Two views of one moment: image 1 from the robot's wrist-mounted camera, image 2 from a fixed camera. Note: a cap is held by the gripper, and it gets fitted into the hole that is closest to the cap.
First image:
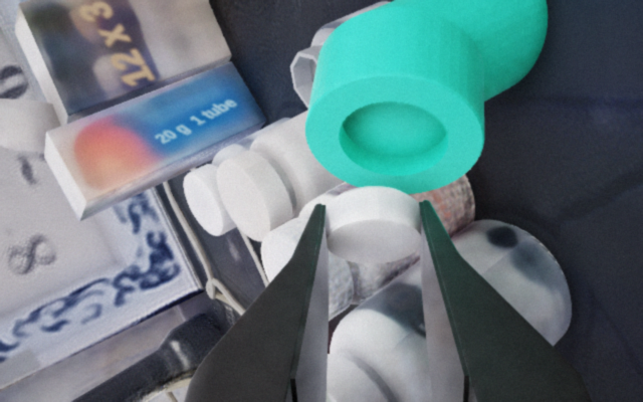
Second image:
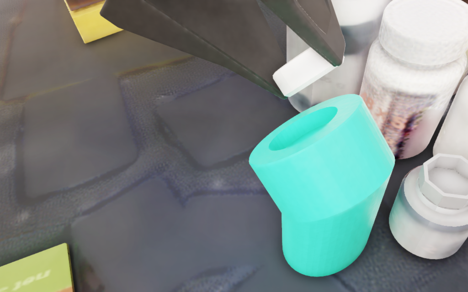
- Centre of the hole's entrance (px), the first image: [393, 140]
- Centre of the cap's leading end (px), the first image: [371, 208]
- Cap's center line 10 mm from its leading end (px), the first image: [373, 240]
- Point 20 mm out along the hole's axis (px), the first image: [387, 199]
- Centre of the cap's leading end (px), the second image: [315, 80]
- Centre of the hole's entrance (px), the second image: [302, 128]
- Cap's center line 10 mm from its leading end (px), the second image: [302, 58]
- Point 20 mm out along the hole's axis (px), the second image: [275, 83]
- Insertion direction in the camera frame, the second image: [0.54, 0.82, 0.21]
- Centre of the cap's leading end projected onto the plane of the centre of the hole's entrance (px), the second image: [330, 104]
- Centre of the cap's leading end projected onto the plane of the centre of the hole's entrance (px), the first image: [375, 177]
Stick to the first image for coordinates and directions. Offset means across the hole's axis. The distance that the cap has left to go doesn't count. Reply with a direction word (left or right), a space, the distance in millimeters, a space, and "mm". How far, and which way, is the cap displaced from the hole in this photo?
left 3.9 mm
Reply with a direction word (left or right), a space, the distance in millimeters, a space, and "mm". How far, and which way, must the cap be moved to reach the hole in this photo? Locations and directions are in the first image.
right 3.9 mm
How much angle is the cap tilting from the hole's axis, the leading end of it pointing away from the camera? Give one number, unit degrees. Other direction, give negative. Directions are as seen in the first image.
-6
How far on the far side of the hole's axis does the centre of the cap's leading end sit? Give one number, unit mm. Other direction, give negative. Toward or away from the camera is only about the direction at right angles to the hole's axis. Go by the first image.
16.4
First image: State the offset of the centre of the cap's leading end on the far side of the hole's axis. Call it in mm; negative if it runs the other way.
16.4
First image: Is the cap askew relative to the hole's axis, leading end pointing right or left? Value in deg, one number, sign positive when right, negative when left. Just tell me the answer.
-8
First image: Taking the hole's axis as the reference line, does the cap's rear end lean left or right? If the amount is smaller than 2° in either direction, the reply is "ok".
Right
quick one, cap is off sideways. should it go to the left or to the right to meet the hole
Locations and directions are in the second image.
to the left
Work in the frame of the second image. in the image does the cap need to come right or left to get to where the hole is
left
